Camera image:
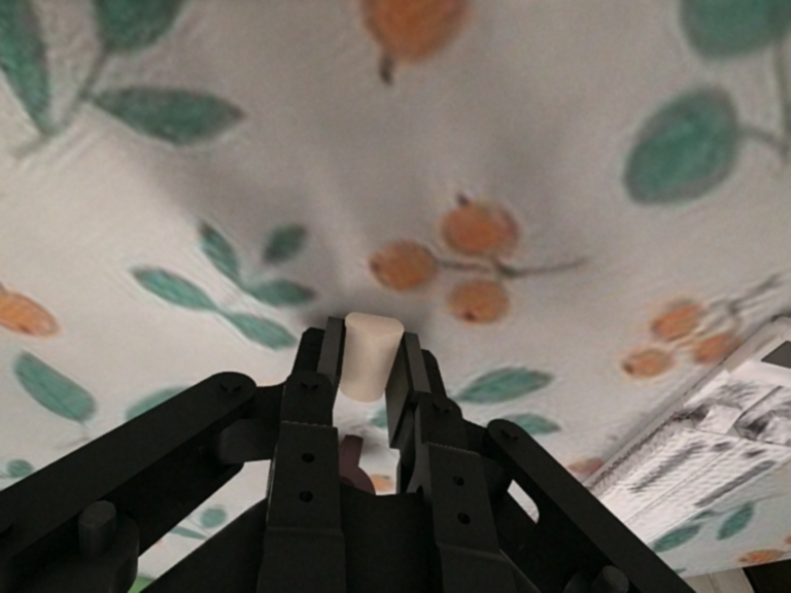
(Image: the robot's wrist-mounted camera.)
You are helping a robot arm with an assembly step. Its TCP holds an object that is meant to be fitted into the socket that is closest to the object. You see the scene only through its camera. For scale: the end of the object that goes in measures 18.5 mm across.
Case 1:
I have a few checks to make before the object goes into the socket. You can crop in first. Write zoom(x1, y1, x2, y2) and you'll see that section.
zoom(170, 270, 480, 580)
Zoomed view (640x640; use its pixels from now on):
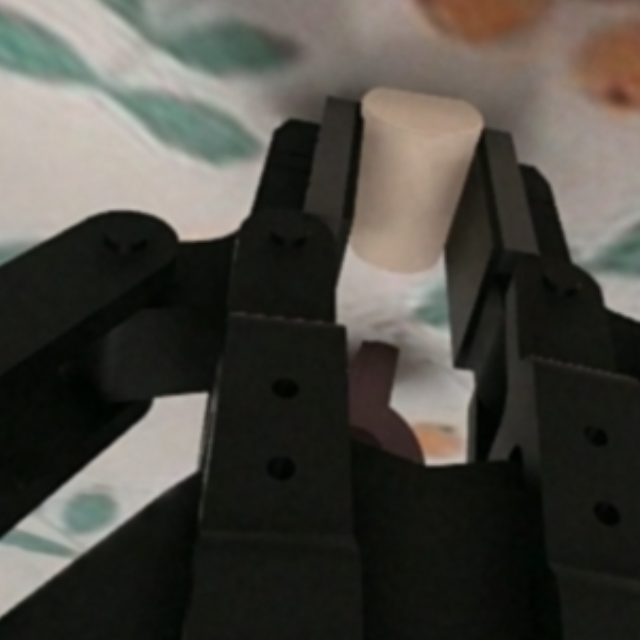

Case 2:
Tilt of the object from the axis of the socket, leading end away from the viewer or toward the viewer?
toward

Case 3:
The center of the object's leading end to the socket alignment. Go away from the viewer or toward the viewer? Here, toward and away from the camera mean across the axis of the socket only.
toward

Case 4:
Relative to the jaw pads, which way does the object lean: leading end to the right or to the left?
right
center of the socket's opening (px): x=341, y=470
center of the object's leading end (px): x=394, y=249
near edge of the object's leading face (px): x=387, y=273

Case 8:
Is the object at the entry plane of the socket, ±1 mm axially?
no
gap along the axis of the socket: 54.6 mm
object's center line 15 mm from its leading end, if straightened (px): x=409, y=193
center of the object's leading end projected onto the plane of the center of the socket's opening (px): x=353, y=407
